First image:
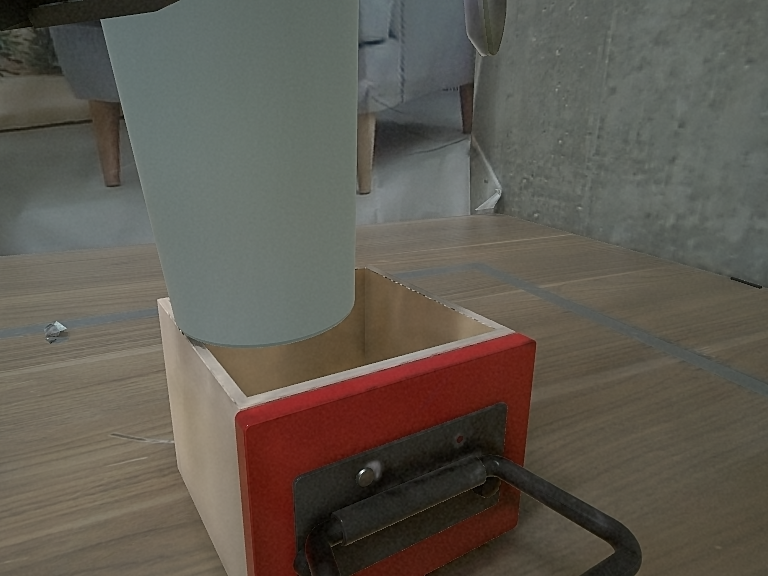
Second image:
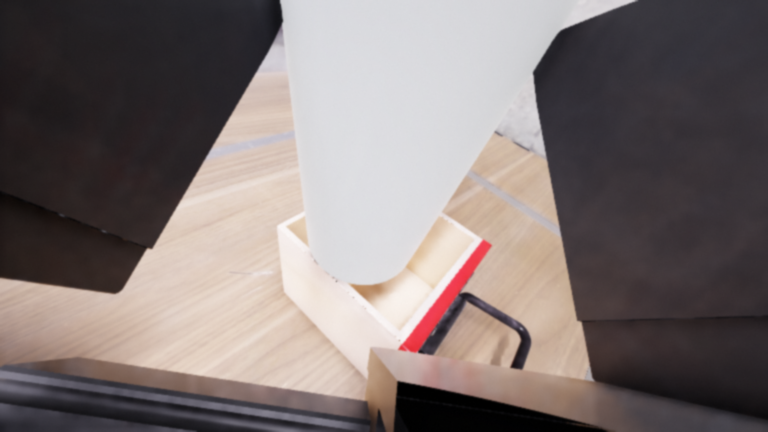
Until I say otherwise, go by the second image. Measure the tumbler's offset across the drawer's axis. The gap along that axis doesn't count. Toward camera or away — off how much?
15.7 mm toward the camera.
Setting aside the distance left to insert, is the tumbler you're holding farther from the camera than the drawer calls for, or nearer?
Nearer
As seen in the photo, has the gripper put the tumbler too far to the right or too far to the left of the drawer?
It has put it too far to the left.
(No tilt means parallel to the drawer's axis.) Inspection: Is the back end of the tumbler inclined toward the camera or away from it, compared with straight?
The back end is inclined 5° toward the camera.
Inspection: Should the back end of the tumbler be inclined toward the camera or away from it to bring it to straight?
The back end should be inclined 5° away from the camera.
